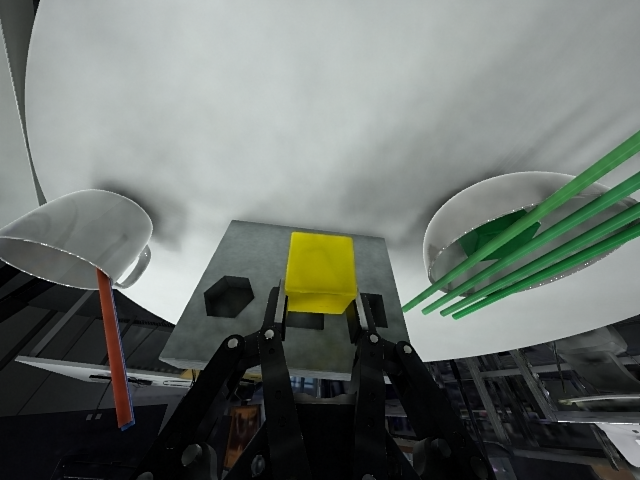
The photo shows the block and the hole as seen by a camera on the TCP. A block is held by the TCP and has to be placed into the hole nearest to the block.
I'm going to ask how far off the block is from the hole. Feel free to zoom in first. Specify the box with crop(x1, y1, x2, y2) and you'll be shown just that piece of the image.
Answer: crop(250, 230, 380, 360)
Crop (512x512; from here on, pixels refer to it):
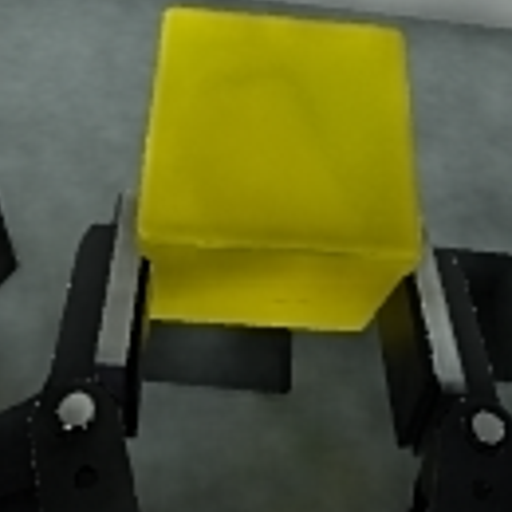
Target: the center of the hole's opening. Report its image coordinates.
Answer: (198, 284)
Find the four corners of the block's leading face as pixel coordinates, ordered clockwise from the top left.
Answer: (164, 120), (353, 136), (361, 333), (139, 320)
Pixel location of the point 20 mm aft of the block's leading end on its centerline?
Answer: (265, 185)
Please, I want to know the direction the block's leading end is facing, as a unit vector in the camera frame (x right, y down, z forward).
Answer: [-0.12, 0.57, 0.81]
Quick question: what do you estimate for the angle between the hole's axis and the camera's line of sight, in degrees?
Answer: 24.4
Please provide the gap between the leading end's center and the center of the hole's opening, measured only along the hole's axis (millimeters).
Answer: 30.0
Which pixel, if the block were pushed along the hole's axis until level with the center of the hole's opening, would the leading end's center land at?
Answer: (244, 275)
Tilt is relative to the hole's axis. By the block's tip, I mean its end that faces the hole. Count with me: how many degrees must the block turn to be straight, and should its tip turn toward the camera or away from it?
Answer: 7.1 degrees, toward the camera.
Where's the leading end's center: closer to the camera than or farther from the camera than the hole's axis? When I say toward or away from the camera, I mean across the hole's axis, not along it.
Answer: farther
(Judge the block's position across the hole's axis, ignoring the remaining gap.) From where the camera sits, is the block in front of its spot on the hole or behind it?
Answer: behind
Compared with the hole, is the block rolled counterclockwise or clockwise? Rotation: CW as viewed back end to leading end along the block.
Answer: counterclockwise
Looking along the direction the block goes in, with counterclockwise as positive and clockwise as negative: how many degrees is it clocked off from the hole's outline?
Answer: 2.1°
